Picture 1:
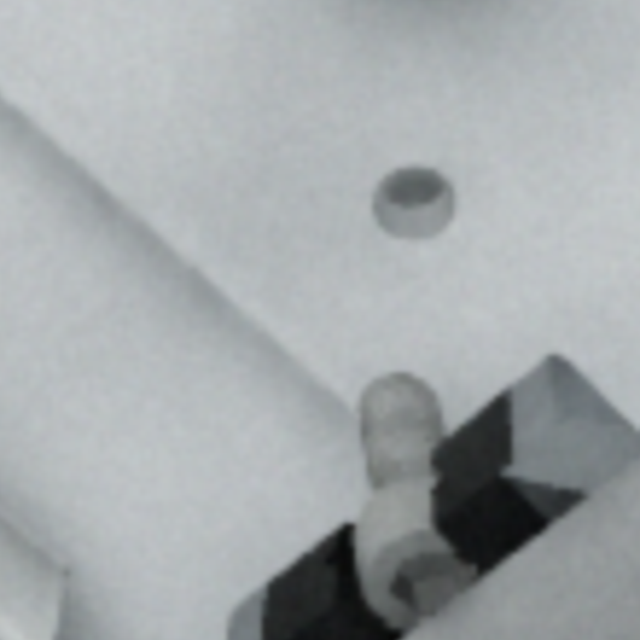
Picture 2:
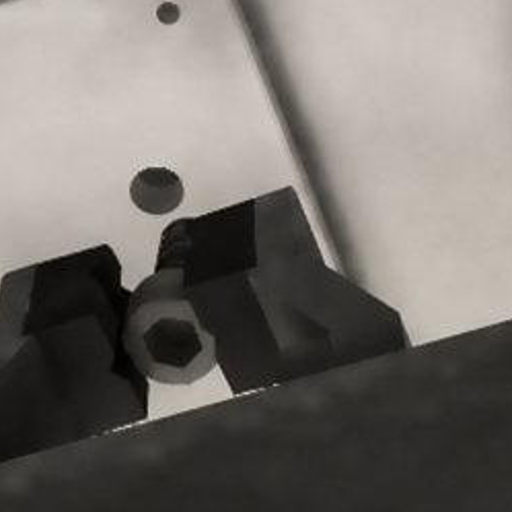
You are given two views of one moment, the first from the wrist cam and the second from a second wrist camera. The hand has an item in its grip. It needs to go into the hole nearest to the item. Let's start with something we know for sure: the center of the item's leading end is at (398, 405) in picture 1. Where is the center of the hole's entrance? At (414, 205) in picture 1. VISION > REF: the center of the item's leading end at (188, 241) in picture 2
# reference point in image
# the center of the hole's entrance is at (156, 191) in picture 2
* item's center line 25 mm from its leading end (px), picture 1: (427, 560)
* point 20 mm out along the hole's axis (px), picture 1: (422, 286)
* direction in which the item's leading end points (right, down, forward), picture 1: [-0.07, -0.61, 0.79]
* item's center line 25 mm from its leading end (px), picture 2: (174, 329)
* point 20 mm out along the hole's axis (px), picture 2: (150, 258)
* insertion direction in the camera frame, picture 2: [0.05, -0.38, 0.92]
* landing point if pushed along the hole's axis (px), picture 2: (193, 150)
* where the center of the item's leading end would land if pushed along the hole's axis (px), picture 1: (389, 283)
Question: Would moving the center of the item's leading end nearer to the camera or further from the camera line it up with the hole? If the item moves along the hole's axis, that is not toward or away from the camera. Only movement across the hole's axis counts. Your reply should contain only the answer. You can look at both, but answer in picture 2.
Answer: further
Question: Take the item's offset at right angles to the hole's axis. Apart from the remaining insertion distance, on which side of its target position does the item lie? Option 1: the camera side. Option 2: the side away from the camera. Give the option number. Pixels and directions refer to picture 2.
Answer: 1
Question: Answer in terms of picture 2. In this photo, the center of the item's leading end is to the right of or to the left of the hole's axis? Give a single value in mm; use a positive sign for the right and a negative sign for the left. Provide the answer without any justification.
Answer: 6
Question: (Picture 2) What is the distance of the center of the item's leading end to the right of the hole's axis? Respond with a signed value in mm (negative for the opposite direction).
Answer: 6
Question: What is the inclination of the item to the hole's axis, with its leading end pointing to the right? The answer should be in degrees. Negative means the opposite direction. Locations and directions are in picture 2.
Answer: 3
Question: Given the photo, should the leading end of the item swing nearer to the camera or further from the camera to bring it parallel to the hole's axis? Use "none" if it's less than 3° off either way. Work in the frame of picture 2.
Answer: nearer
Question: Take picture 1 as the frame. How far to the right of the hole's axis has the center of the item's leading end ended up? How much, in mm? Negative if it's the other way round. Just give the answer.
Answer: -3
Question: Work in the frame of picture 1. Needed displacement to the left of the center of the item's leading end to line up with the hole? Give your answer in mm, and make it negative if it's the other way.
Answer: -3
